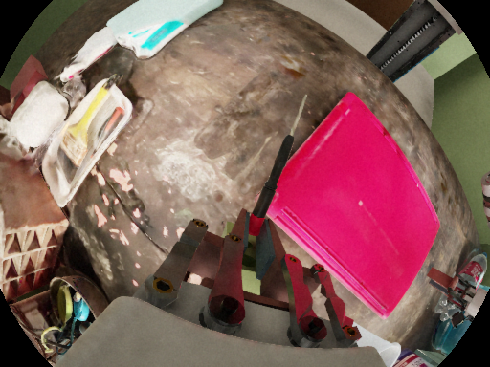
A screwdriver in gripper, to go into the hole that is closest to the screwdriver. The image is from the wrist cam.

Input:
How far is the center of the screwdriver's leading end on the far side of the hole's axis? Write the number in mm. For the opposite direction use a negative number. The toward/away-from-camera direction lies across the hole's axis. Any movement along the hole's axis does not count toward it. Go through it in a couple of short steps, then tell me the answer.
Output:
Leading end at (251, 231), hole at (244, 243)
Gap along the axis ≈ 10.8 mm
Pushed straight in, it lands at (246, 242)
Its miss has a component of 1.5 px further from the camera
Scale that way ≈ 0.49 px/mm
Offset = 1.5 / 0.49 = 3.1 mm
Answer: 3.1
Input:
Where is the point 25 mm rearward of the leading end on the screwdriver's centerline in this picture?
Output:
(262, 205)
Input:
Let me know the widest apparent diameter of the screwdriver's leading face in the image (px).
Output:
17
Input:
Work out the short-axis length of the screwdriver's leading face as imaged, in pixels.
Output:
6
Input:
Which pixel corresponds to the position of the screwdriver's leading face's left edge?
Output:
(242, 228)
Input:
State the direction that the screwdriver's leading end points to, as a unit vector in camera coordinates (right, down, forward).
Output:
[-0.37, 0.92, 0.12]
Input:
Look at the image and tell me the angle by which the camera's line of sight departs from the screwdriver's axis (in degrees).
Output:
70
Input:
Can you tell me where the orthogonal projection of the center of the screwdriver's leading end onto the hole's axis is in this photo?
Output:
(248, 232)
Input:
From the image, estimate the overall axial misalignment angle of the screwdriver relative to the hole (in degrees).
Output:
1
